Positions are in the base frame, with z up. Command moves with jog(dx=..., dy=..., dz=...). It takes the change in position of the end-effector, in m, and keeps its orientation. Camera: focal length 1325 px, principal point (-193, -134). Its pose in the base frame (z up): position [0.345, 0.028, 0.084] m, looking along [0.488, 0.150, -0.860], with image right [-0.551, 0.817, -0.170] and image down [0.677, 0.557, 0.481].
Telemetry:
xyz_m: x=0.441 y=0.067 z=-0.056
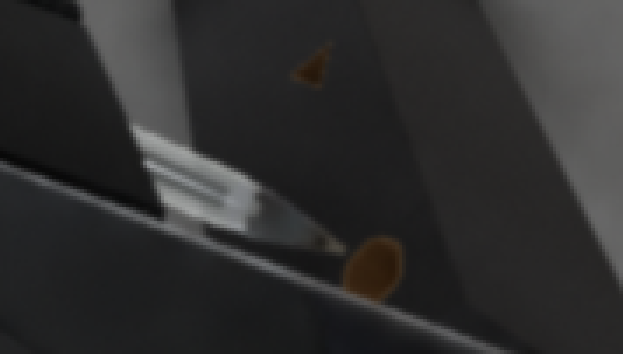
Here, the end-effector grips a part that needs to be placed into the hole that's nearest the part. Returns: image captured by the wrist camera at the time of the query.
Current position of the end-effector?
x=0.441 y=0.067 z=-0.056
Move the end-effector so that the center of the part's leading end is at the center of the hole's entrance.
jog(dx=-0.002, dy=0.002, dz=0.004)
